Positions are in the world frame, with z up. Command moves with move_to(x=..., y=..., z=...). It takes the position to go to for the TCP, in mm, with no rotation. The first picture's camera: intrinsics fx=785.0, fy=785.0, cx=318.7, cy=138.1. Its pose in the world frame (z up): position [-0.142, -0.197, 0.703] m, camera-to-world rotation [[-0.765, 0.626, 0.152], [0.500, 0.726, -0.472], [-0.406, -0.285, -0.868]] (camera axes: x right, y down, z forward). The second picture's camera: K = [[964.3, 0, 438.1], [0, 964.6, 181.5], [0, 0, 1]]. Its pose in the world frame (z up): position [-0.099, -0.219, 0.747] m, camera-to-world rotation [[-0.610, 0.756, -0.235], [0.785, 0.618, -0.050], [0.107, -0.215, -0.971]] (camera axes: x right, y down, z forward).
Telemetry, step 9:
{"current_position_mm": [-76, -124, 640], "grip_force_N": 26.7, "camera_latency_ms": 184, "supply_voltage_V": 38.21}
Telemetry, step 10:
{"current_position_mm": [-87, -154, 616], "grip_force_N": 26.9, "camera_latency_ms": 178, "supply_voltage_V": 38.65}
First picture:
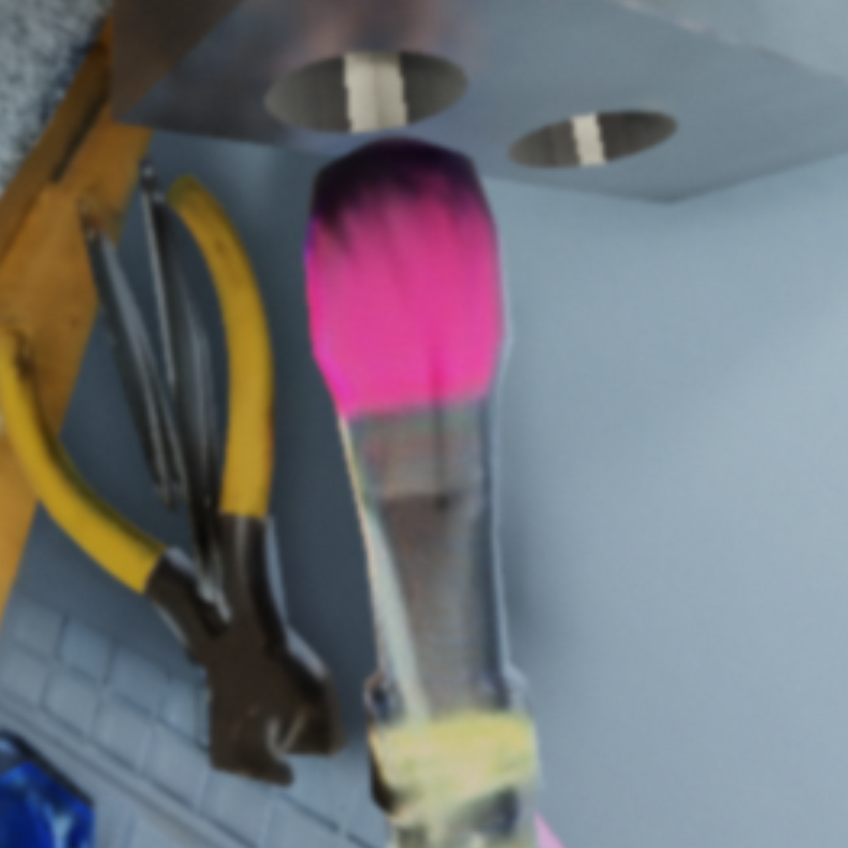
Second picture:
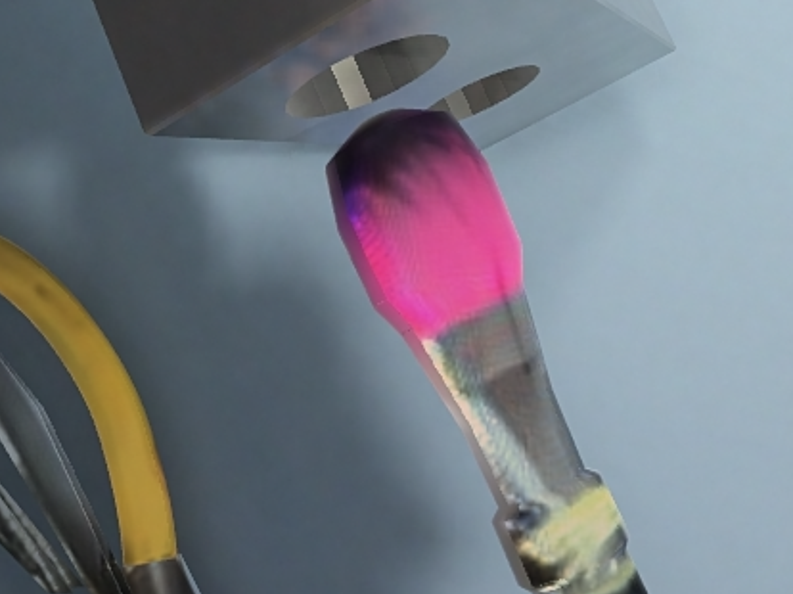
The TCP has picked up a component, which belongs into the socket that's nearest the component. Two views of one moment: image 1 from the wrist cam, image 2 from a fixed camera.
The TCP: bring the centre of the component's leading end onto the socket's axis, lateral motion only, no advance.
move_to(x=-87, y=-154, z=623)
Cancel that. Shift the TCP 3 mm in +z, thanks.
move_to(x=-87, y=-154, z=619)
